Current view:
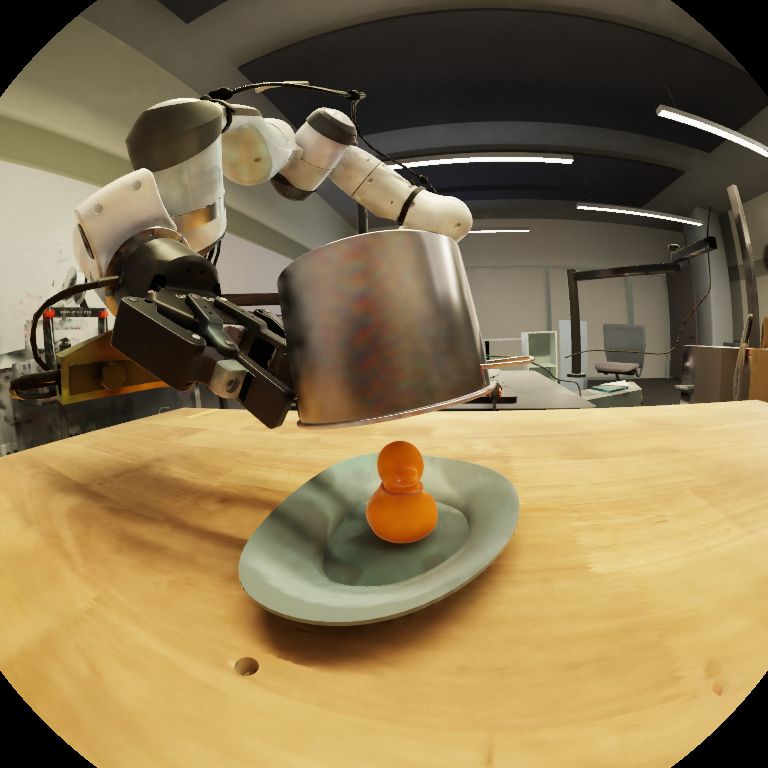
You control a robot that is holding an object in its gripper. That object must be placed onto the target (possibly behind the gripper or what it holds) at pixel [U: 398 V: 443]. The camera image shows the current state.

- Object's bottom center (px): [396, 404]
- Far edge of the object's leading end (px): [396, 395]
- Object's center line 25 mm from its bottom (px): [385, 353]
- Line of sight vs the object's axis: 84°
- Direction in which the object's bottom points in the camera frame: [0.20, 0.98, 0.04]
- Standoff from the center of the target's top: 19.9 mm
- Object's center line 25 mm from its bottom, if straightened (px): [393, 352]
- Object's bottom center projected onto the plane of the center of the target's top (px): [397, 444]

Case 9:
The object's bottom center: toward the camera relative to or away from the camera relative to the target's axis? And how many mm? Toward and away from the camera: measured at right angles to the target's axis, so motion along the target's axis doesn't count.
0.2 mm toward

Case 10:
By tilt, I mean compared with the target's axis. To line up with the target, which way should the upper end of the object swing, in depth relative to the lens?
Toward the lens

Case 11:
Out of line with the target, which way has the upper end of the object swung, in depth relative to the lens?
Away from the lens

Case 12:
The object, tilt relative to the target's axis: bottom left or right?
Right

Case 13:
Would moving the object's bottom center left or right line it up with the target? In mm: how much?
0.5 mm right
